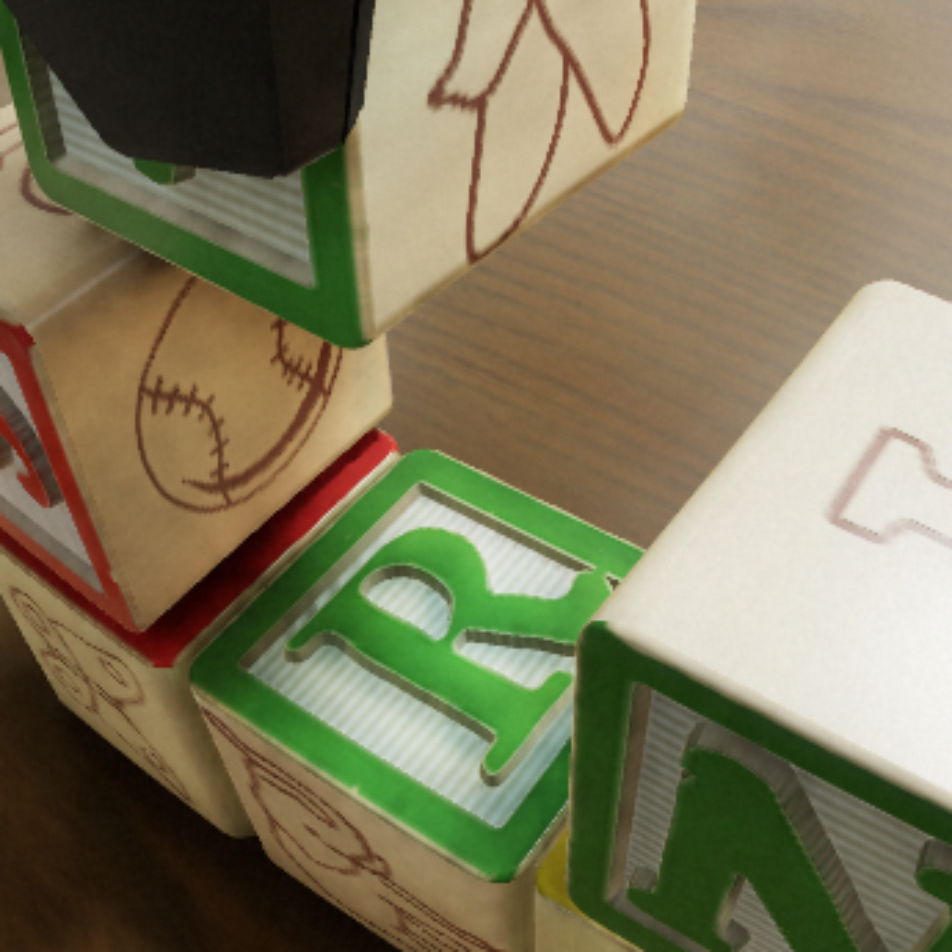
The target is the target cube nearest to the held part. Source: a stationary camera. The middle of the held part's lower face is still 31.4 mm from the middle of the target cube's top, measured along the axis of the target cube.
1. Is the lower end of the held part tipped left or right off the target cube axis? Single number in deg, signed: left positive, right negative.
+1
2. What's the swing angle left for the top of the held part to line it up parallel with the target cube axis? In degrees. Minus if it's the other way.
+1
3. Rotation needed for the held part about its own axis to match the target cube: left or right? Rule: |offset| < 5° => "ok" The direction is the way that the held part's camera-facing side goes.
ok
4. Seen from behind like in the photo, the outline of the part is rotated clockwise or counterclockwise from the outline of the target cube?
clockwise
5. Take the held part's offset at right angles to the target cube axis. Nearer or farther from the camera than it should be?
farther
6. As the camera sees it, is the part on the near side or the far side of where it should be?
the far side
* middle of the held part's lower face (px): [357, 158]
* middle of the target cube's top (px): [453, 629]
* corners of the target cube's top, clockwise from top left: [167, 671], [417, 432], [730, 582], [508, 895]
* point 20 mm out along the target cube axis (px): [435, 428]
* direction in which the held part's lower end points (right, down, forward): [-0.04, 0.70, 0.71]
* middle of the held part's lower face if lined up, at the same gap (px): [423, 272]
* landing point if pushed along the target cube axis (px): [396, 502]
